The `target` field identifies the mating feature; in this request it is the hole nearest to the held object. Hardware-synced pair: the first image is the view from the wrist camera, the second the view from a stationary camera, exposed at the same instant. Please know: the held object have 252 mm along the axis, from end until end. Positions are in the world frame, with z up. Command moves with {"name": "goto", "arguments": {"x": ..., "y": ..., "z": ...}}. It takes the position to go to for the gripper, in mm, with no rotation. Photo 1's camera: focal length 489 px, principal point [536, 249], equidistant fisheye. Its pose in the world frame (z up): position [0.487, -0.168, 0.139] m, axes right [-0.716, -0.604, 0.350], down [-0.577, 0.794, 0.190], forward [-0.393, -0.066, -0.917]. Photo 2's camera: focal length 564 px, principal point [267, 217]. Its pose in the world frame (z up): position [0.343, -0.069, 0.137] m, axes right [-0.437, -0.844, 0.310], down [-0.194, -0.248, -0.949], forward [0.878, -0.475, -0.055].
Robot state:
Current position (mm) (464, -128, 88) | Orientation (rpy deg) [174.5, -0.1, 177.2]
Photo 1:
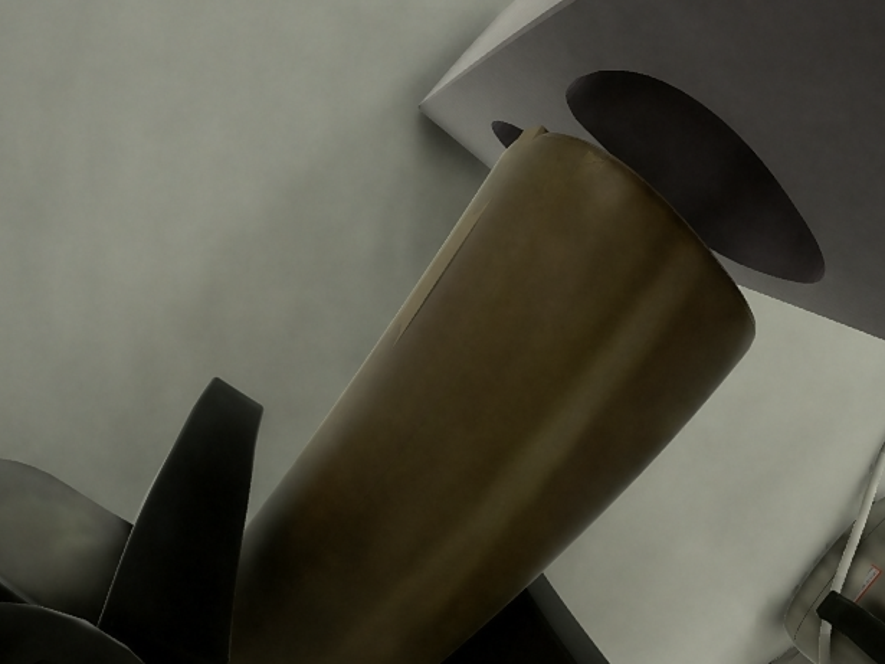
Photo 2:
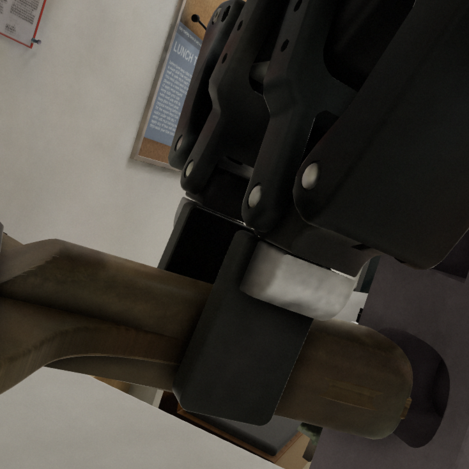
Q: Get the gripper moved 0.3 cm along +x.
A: {"name": "goto", "arguments": {"x": 467, "y": -128, "z": 88}}

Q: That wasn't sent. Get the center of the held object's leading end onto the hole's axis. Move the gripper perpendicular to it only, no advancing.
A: {"name": "goto", "arguments": {"x": 462, "y": -128, "z": 89}}

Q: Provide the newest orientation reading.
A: [174.5, -0.1, 177.2]
